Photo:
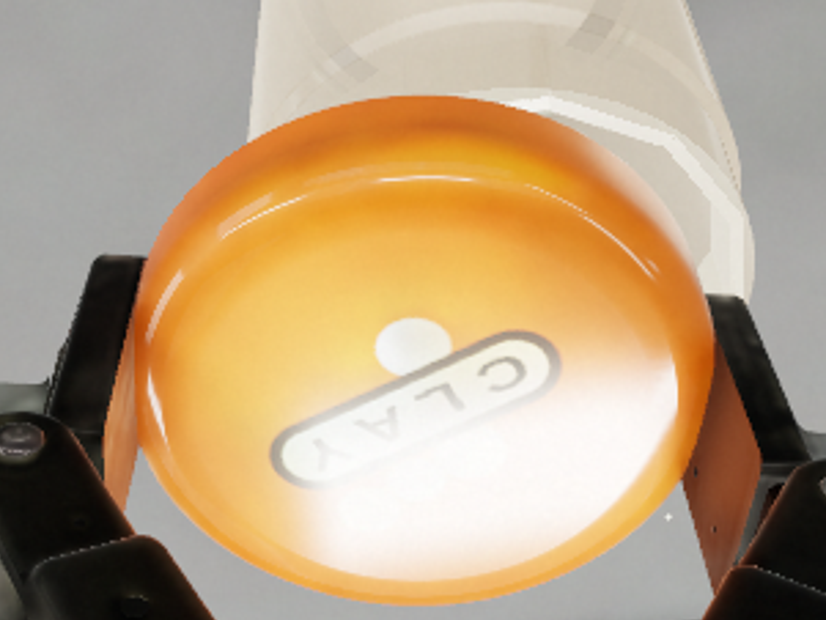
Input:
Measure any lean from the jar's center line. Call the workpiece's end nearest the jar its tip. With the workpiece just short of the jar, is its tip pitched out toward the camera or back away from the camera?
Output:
Back away from the camera
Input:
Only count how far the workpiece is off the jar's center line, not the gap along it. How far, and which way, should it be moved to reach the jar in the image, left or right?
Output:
11.6 mm right
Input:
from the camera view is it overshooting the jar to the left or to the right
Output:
to the left
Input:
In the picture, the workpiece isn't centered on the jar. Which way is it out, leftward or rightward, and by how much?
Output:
Leftward, 11.6 mm
